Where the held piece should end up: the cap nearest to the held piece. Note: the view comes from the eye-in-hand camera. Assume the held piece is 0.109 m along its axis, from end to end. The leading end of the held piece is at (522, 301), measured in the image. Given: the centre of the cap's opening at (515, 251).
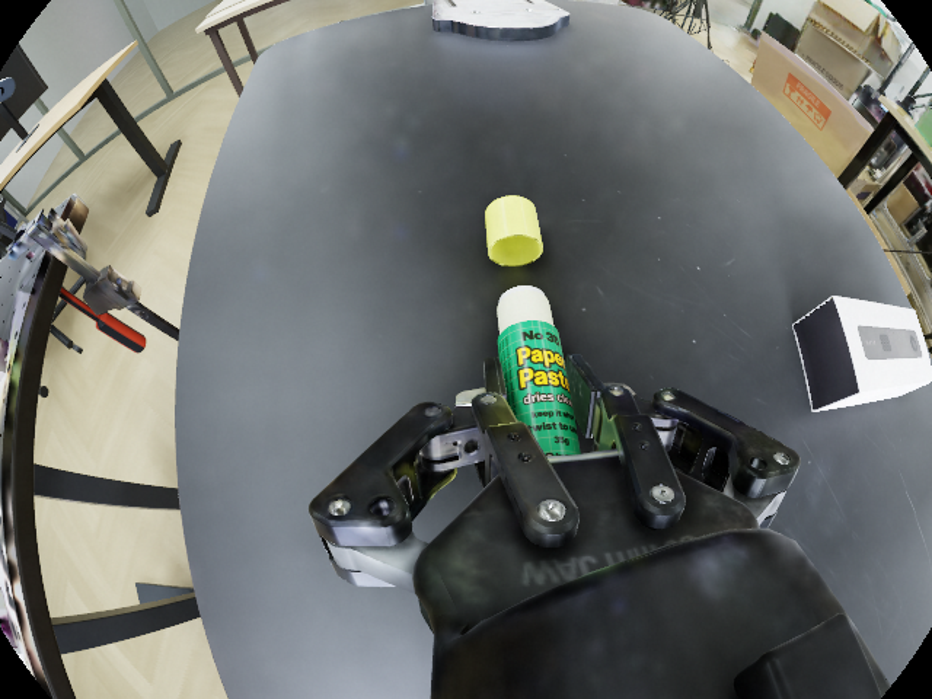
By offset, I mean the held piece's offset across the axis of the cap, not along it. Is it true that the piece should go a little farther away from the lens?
No
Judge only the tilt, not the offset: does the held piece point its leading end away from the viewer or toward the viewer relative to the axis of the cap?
away
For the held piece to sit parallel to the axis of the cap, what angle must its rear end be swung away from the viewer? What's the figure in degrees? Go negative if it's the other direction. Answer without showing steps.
13
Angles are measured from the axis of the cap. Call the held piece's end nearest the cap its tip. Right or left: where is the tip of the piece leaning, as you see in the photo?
left
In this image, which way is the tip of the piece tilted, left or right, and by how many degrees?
Left, 2 degrees
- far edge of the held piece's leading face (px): (524, 315)
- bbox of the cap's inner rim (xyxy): [491, 236, 540, 265]
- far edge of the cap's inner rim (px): (517, 265)
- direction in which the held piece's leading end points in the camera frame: [-0.03, -0.82, 0.56]
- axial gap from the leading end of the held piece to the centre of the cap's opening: 29 mm
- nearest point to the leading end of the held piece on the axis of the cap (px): (521, 297)
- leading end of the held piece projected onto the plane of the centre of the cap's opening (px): (516, 255)
